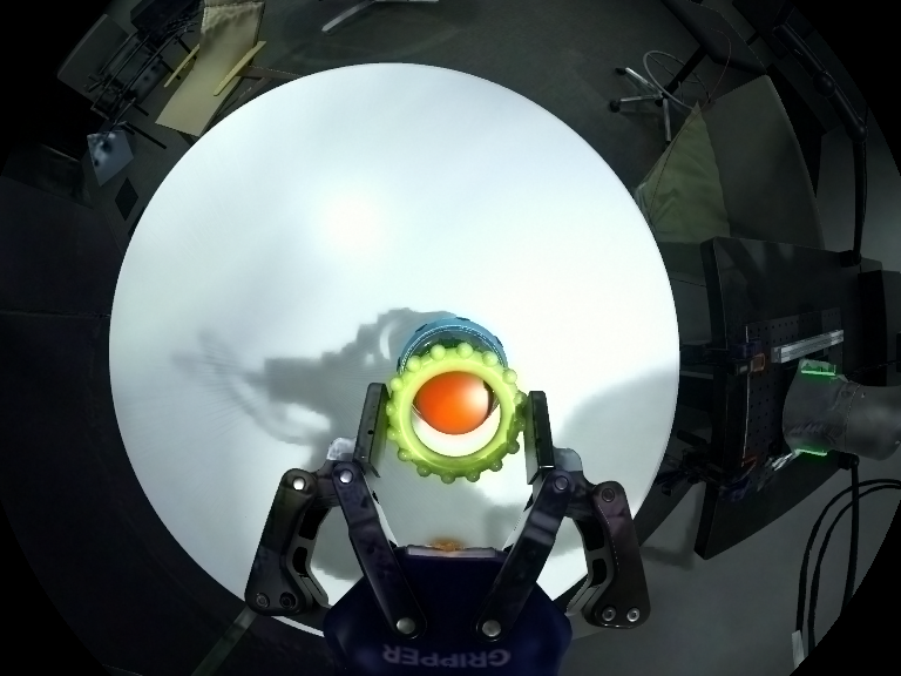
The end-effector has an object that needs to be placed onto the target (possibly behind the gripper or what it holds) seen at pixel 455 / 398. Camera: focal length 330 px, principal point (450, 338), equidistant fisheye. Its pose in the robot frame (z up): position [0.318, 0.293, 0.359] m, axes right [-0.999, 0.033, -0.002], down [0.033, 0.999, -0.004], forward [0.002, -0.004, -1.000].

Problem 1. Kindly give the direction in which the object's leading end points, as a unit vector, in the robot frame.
[0.00, -0.04, -1.00]
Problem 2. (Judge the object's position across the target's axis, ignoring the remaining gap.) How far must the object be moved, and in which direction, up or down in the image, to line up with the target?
5 mm up
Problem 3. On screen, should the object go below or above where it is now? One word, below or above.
above
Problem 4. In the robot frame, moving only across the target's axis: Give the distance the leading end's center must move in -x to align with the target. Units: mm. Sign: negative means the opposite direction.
0
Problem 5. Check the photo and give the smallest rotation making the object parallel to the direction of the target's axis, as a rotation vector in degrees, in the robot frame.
[2, 0, 0]
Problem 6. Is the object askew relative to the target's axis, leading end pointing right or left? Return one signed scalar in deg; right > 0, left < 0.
0
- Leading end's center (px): (455, 411)
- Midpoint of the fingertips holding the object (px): (457, 386)
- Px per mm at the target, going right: 2.0
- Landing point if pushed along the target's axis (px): (455, 408)
